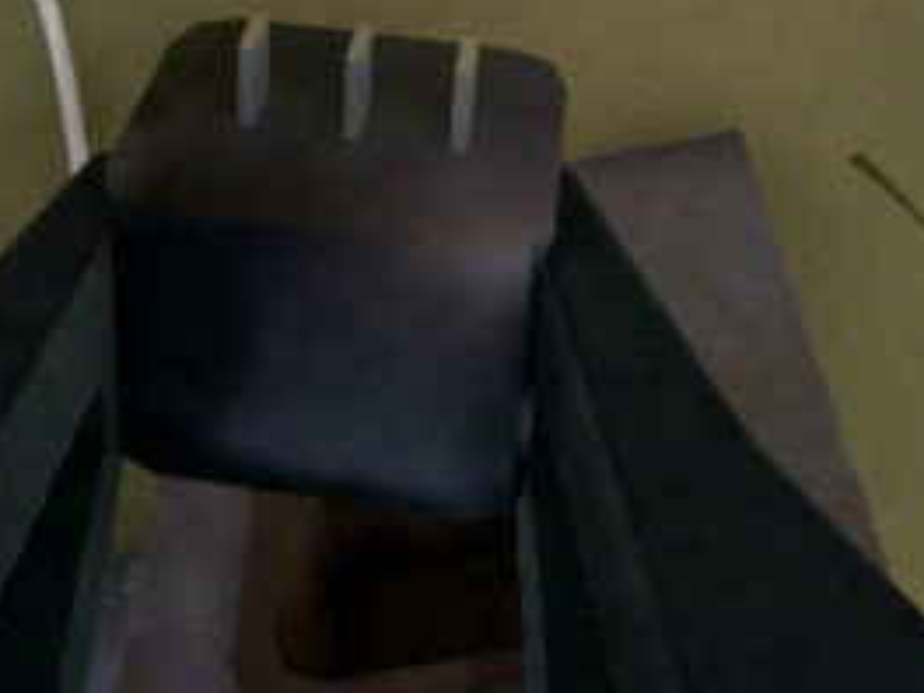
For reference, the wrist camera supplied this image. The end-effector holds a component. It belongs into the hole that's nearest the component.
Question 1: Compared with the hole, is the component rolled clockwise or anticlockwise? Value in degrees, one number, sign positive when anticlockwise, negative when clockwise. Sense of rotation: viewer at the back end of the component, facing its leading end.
-8
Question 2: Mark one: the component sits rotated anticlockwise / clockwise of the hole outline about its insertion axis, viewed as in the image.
clockwise
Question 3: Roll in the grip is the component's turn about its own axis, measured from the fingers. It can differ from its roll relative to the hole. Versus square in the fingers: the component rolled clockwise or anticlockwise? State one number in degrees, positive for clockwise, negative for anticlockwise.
9
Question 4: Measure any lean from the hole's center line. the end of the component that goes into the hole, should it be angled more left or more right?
right
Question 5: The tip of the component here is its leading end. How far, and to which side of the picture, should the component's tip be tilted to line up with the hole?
13° to the right
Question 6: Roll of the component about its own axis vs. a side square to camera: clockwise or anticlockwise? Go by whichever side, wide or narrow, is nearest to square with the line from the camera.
clockwise
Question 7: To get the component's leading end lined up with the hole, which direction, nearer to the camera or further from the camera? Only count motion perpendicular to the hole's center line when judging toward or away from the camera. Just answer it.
further
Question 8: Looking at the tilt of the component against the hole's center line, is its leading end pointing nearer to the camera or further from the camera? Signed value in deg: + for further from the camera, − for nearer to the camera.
7
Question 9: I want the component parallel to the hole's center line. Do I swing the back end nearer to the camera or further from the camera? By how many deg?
further, 7°
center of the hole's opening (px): (462,526)
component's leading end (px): (341,370)
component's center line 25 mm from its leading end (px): (349,74)
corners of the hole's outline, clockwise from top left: (294,448), (627,387), (666,622), (266,692)
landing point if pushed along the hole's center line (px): (421,655)
